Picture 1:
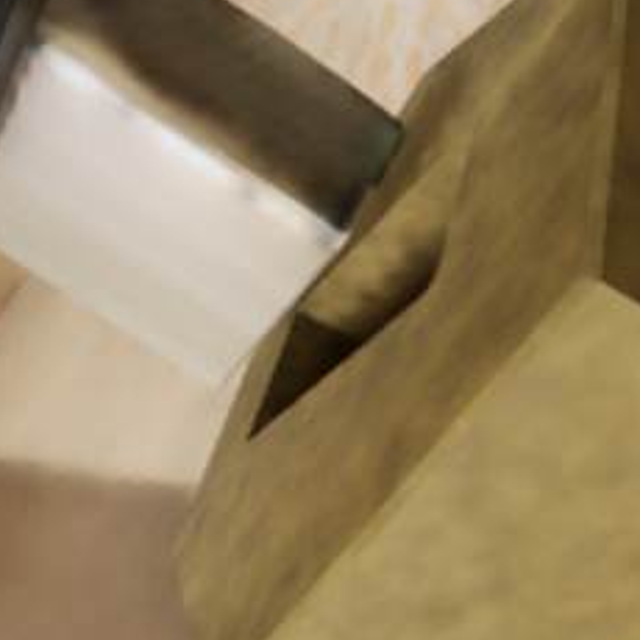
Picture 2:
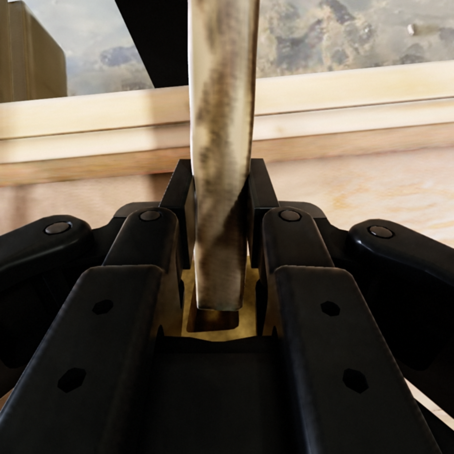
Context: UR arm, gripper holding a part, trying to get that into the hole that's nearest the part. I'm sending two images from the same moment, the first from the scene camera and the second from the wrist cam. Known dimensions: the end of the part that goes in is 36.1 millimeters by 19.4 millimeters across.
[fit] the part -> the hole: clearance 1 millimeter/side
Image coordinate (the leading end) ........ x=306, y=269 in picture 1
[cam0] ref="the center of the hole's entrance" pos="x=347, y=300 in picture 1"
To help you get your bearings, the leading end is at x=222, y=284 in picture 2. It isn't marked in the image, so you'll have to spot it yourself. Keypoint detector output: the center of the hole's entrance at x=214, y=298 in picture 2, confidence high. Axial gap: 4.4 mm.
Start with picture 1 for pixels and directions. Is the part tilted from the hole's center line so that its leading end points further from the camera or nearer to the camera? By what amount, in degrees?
5.5° nearer
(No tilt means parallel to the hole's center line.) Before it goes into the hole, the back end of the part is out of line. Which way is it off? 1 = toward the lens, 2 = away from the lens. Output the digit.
2
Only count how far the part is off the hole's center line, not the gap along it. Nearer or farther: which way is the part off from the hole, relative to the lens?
Farther
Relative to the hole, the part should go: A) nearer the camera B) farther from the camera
A
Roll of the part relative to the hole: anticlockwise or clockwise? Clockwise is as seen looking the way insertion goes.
clockwise
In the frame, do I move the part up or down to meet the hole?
down
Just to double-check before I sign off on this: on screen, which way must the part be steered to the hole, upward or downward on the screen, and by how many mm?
Downward, 0.7 mm
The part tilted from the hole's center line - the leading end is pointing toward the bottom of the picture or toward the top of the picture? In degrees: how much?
3.9° down
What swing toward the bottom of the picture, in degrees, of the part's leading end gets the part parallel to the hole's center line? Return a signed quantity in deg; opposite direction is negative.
-3.9
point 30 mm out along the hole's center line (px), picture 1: x=87, y=152
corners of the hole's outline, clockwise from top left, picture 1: x=478, y=115, x=433, y=288, x=245, y=444, x=298, y=306
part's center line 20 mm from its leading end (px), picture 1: x=153, y=167
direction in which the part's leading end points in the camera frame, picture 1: [0.84, 0.55, 0.07]
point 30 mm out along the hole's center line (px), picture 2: x=206, y=239
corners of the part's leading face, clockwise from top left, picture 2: x=206, y=263, x=243, y=265, x=244, y=312, x=195, y=310
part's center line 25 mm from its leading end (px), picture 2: x=223, y=234
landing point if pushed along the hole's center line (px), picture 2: x=223, y=292
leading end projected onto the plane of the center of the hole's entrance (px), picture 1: x=340, y=288
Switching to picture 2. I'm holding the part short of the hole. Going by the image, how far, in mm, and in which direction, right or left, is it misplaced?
4.5 mm, right
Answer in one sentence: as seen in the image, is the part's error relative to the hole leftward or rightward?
Its error is rightward.
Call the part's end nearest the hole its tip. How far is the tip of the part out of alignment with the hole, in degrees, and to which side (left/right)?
6.6 degrees, left
